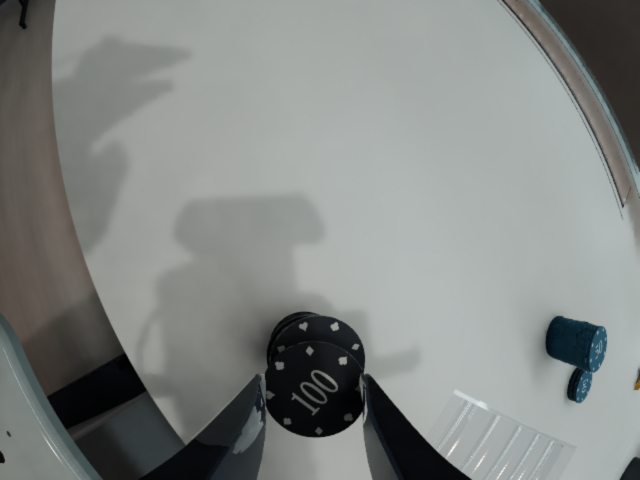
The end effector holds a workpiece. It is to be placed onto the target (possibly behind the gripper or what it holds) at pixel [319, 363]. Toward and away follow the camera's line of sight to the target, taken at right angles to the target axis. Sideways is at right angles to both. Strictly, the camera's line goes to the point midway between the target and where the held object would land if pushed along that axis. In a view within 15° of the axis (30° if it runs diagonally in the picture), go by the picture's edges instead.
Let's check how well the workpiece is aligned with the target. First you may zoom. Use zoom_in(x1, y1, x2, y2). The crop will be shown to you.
zoom_in(170, 240, 410, 480)
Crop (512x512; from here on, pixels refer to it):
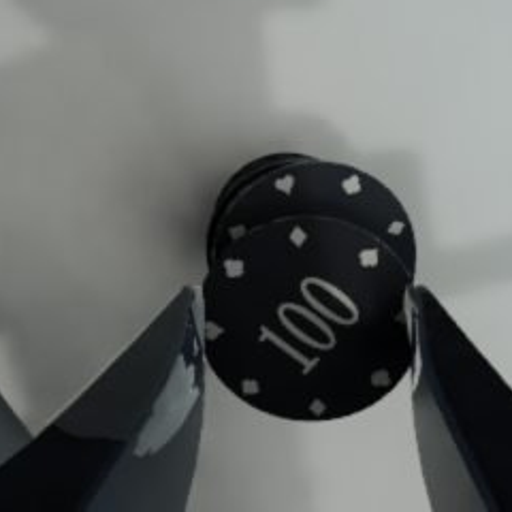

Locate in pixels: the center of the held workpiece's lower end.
(309, 320)

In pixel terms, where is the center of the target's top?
(318, 263)

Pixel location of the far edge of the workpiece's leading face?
(362, 403)

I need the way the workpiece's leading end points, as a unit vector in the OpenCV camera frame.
[0.04, 0.17, 0.98]

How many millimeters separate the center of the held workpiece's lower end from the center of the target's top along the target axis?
8.4 mm

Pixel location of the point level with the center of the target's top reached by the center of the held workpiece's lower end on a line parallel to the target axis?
(300, 305)

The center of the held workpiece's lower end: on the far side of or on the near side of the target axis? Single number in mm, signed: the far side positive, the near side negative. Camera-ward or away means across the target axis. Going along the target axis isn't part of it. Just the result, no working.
5.4

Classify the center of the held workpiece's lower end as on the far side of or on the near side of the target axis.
far side

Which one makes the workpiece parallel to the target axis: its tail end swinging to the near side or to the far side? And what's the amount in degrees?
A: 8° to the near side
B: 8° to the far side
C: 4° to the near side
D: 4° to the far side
B

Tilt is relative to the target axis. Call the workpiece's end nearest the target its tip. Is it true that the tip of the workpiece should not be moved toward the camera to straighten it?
No

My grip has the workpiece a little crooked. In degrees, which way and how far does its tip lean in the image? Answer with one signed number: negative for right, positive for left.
-11°

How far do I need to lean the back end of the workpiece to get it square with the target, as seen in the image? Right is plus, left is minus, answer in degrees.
11°
